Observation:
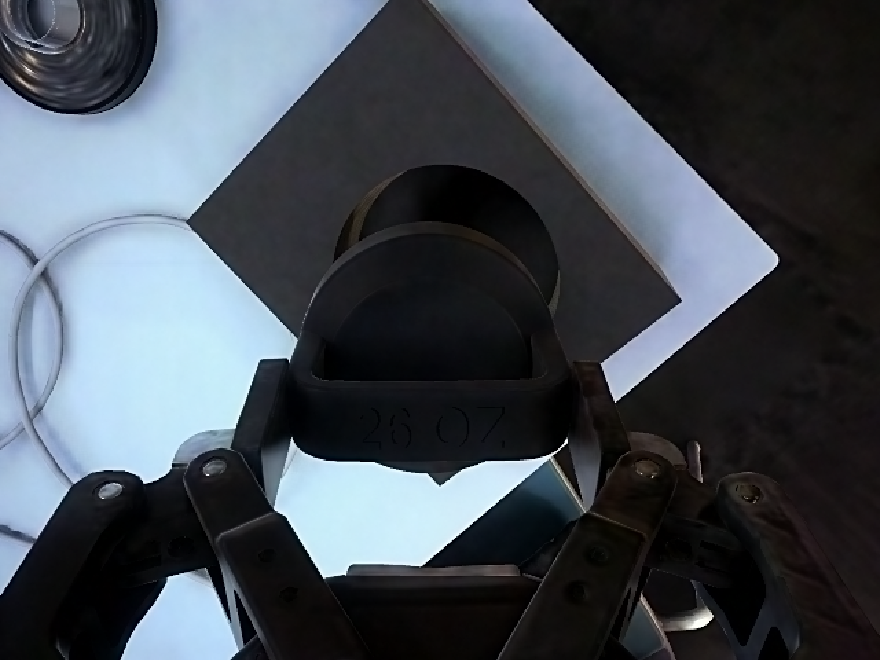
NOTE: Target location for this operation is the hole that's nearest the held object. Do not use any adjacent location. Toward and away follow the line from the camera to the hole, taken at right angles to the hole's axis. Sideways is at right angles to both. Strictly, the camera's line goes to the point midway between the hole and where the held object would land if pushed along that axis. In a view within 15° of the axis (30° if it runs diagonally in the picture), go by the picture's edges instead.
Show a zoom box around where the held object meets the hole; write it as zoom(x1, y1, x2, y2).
zoom(210, 30, 660, 480)
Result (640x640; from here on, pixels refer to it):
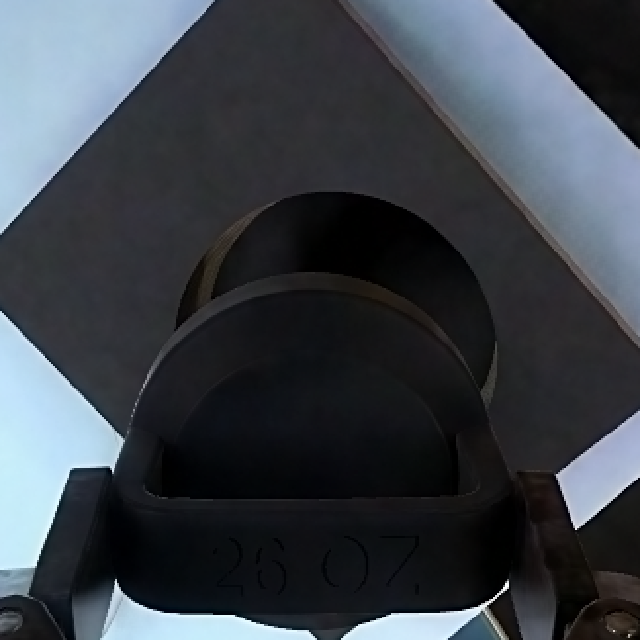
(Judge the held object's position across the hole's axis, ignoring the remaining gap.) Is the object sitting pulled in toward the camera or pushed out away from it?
Pushed out away from the camera, 10.3 mm.
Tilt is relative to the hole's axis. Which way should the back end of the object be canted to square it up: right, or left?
It should be canted left.
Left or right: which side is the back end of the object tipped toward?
Right
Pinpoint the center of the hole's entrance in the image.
[332, 358]
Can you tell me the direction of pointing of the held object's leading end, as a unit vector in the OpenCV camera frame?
[-0.02, -0.35, 0.94]
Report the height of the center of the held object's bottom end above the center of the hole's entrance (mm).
31.3 mm
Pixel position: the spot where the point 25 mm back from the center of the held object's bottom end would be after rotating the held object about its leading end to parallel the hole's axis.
[289, 483]
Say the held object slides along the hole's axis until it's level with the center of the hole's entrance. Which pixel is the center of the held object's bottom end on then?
[331, 404]
